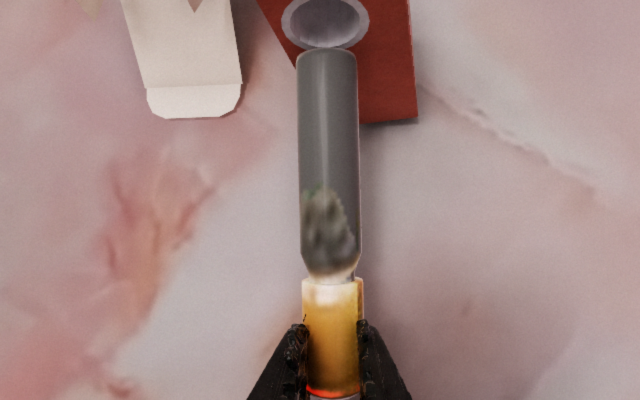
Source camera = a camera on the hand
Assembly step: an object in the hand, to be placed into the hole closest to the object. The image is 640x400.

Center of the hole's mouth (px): (325, 24)
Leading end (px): (326, 58)
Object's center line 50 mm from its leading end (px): (330, 246)
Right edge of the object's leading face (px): (356, 57)
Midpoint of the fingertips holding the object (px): (332, 339)
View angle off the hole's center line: 50°
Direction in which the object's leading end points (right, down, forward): [-0.02, -1.00, 0.01]
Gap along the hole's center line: 4 mm
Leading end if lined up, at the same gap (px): (325, 37)
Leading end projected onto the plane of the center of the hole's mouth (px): (326, 46)
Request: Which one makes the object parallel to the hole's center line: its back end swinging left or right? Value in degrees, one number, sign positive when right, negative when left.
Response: -1
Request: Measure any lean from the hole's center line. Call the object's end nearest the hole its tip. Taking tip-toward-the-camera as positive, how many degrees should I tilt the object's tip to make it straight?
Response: -16 degrees
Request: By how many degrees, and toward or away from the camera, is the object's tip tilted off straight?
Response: 16 degrees, toward the camera.
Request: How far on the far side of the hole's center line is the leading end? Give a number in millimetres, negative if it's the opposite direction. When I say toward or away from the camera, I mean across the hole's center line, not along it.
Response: 8
